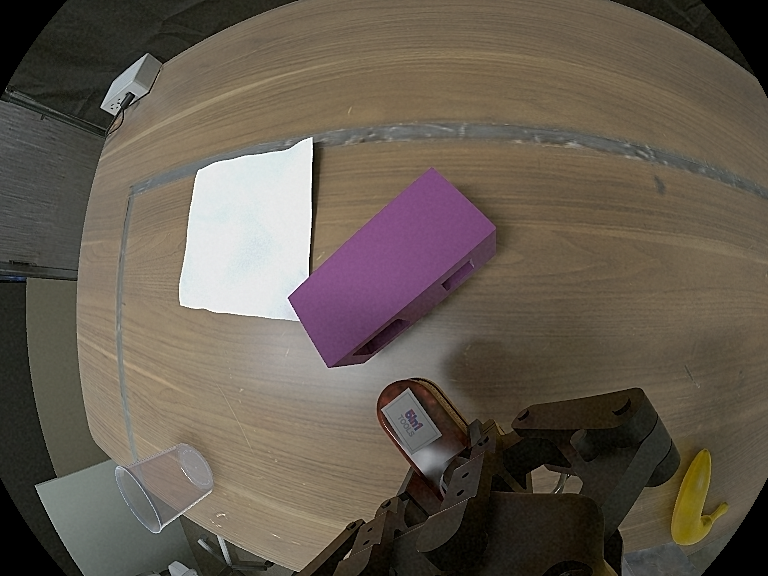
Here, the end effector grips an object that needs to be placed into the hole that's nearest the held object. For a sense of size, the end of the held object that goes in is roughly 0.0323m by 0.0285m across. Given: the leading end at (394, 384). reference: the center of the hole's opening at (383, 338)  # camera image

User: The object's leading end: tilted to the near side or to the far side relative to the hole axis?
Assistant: far side
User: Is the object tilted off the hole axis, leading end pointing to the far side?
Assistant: yes
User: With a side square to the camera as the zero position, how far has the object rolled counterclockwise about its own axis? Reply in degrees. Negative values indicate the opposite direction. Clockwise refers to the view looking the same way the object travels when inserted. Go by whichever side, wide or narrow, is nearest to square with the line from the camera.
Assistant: 18
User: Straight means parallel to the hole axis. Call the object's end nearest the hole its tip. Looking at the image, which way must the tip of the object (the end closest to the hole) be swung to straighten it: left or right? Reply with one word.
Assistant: right
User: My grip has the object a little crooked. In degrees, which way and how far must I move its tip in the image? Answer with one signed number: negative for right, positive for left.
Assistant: -3°
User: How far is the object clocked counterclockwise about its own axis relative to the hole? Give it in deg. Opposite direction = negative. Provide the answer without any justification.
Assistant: -2
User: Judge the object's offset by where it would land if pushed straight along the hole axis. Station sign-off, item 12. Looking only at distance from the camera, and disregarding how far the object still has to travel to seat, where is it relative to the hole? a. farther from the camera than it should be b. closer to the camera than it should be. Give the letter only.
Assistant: b
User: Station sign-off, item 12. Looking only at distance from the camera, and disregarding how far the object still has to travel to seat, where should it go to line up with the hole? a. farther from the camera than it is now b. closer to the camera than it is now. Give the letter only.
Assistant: a
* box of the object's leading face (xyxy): [375, 375, 410, 394]
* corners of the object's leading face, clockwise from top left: (375, 394), (394, 378), (410, 375), (393, 389)
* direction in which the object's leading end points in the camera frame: [-0.60, -0.69, 0.41]
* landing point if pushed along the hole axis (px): (366, 344)
